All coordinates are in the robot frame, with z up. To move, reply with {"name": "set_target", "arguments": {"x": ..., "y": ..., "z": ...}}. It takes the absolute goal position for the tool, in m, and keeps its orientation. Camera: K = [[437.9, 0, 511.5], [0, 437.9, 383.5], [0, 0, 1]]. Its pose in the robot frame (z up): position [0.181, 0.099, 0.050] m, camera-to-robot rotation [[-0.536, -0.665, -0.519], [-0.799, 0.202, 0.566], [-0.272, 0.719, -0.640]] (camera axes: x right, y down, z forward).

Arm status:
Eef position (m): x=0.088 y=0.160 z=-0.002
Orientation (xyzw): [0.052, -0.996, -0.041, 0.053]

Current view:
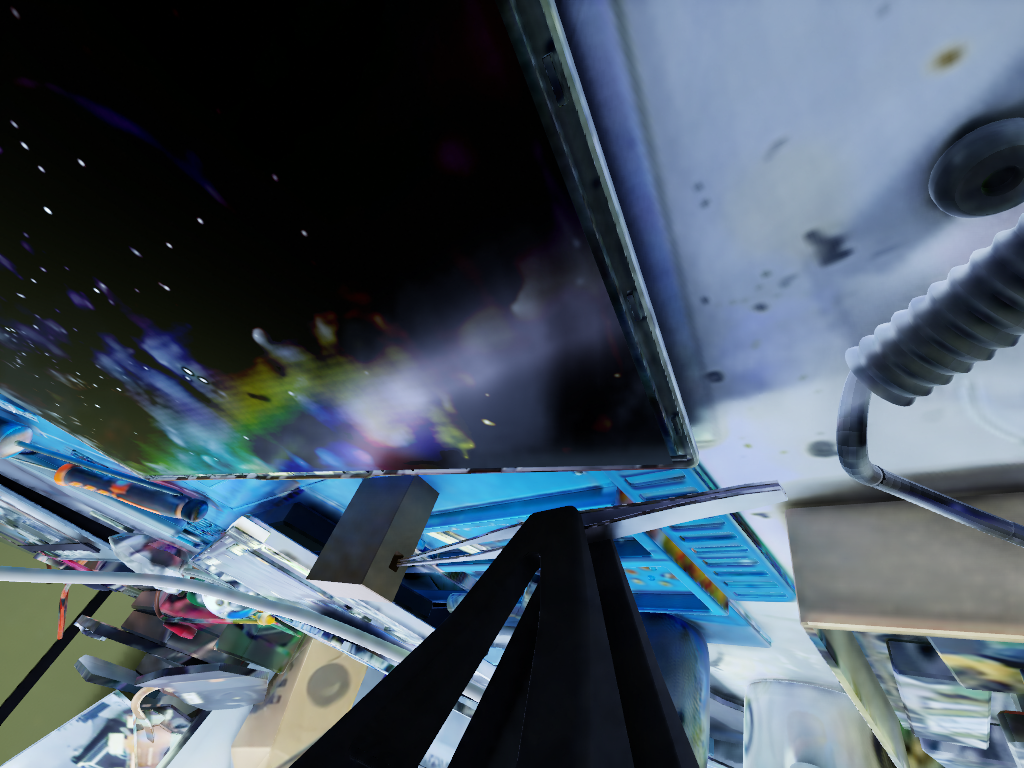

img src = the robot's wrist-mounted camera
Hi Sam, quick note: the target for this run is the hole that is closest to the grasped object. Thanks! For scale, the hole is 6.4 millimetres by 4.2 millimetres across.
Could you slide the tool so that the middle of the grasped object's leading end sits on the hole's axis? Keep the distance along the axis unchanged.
{"name": "set_target", "arguments": {"x": 0.086, "y": 0.160, "z": -0.003}}
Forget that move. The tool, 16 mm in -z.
{"name": "set_target", "arguments": {"x": 0.088, "y": 0.160, "z": -0.018}}
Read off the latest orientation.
[0.052, -0.996, -0.041, 0.053]
